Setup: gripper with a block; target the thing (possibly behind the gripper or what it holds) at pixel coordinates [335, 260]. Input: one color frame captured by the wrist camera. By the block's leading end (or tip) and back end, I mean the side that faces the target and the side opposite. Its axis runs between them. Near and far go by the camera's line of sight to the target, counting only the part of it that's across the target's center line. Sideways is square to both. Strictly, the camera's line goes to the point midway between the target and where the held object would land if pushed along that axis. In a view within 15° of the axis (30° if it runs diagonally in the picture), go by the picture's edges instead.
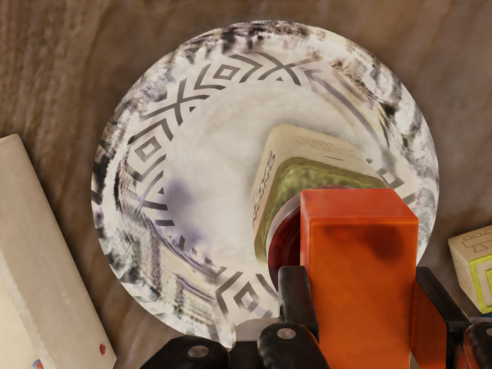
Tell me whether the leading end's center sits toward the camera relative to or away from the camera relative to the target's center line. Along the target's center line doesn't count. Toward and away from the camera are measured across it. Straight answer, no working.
away
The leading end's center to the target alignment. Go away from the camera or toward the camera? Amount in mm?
toward, 5.9 mm
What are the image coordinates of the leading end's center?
(344, 277)
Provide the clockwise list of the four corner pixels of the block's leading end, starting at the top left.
(300, 188), (393, 187), (384, 359), (299, 360)
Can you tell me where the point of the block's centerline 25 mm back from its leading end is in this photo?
(358, 315)
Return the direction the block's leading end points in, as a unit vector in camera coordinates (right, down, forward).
[0.01, -0.27, 0.96]
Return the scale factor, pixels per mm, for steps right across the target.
3.2
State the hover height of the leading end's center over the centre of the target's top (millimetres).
1.3 mm
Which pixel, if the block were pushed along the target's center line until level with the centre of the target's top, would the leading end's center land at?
(343, 275)
